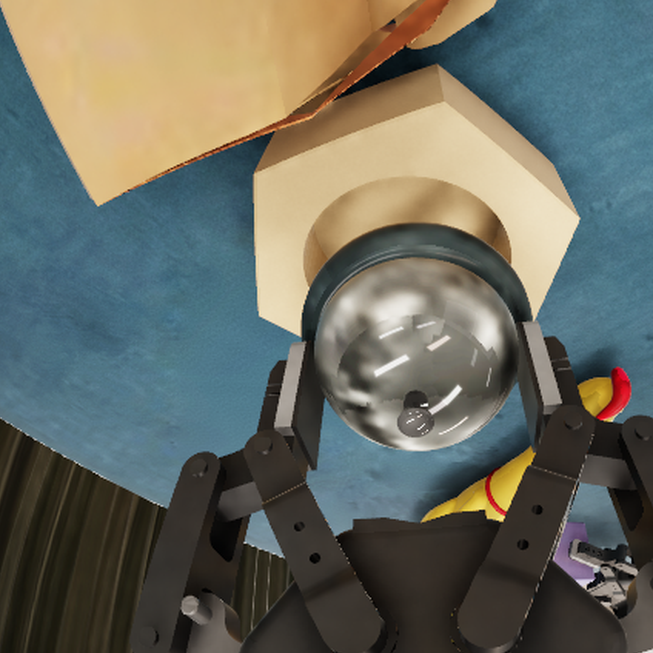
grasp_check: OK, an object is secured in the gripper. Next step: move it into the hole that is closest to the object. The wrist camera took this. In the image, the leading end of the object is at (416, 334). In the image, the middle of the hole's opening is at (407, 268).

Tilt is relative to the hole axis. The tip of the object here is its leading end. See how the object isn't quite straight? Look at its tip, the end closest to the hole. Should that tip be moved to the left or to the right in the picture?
Left

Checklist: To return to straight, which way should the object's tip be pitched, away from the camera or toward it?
The tip should be pitched 19° toward the camera.

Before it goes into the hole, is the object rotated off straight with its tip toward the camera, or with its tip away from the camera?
It's rotated with its tip away from the camera.

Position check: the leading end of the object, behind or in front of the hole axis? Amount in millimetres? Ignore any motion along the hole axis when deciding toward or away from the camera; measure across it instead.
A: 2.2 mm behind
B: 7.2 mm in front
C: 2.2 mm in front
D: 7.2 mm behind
A
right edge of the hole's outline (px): (511, 266)
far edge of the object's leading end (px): (418, 427)
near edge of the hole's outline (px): (404, 176)
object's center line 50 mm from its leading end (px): (416, 419)
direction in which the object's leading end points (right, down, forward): [-0.05, -0.48, 0.88]
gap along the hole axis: 34.2 mm
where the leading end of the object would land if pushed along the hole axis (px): (414, 272)
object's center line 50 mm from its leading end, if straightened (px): (422, 459)
